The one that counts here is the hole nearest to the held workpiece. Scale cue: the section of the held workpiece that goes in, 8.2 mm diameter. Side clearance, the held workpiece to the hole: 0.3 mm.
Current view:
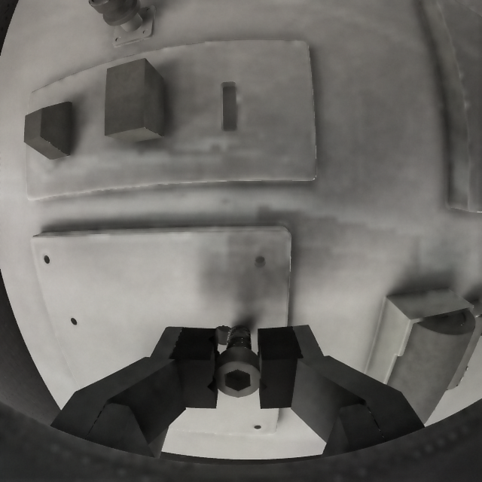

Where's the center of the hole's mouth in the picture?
[224, 335]
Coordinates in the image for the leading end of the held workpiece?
[239, 334]
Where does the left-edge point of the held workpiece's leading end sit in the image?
[228, 333]
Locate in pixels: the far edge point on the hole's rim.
[223, 345]
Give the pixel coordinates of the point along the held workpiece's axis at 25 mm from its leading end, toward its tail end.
[238, 373]
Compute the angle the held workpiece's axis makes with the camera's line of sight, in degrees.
27°
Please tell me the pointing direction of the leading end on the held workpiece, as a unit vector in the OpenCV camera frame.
[0.01, -0.09, 1.00]
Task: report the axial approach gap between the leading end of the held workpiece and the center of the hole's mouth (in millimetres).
1 mm
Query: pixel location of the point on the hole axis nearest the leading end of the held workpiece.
[223, 337]
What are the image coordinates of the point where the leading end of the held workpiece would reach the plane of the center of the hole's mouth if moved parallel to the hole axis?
[239, 333]
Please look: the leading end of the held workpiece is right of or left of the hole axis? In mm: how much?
Right, 6 mm
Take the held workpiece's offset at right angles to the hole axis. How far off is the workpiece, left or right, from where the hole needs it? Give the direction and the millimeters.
6 mm right
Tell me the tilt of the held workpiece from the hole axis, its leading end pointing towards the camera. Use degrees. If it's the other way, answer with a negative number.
-8
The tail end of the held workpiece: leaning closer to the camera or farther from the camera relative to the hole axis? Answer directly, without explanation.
Closer
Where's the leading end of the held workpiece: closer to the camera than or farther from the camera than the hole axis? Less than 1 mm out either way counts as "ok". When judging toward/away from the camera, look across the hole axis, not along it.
Closer
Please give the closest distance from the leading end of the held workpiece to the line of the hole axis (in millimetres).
6 mm
